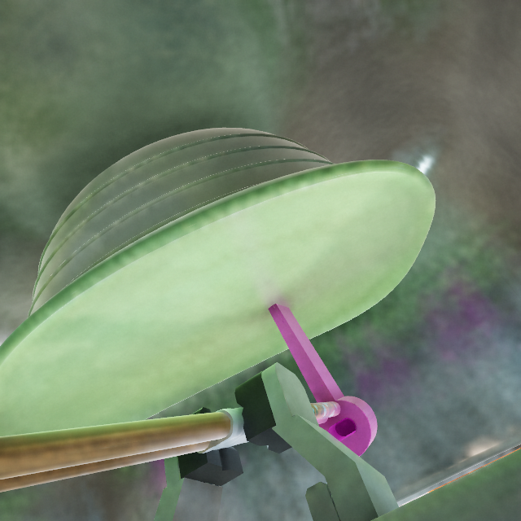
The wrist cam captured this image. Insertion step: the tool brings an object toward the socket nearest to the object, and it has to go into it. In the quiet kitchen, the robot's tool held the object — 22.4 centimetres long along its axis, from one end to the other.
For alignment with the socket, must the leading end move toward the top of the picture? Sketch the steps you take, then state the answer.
Leading end at (328, 412), socket at (342, 429)
Gap along the axis ≈ 1.3 mm
Pushed straight in, it lands at (329, 411)
Its miss has a component of 17.3 px toward the top of the picture
Scale that way ≈ 2.11 px/mm
Offset = 17.3 / 2.11 = 8.2 mm
Answer: no
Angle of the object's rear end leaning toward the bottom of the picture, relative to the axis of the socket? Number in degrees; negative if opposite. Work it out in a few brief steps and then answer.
Leading end at (328, 412)
50 mm back along its center line: (295, 417)
If it were straight, that would be at (299, 427)
The difference has a component of 9.4 px toward the top of the picture
At about 2.66 px/mm, that's 9.4 / 2.66 = 3.5 mm
Its rear end leans asin(3.5 / 50) = 4° that way, so its leading end points toward the bottom of the picture
Answer: -4
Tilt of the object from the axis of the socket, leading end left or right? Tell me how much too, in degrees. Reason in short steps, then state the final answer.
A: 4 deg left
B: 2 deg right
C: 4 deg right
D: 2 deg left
Leading end at (328, 412)
50 mm back along its center line: (295, 417)
If it were straight, that would be at (299, 427)
The difference has a component of 4.0 px left
At about 2.41 px/mm, that's 4.0 / 2.41 = 1.7 mm
Its rear end leans asin(1.7 / 50) = 2° that way, so its leading end points right
Answer: B
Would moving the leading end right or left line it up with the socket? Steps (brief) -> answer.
Leading end at (328, 412), socket at (342, 429)
Gap along the axis ≈ 1.3 mm
Pushed straight in, it lands at (329, 411)
Its miss has a component of 12.3 px left
Scale that way ≈ 1.98 px/mm
Offset = 12.3 / 1.98 = 6.2 mm
Answer: right
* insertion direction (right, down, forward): [0.37, 0.20, 0.91]
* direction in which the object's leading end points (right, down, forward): [0.40, 0.27, 0.87]
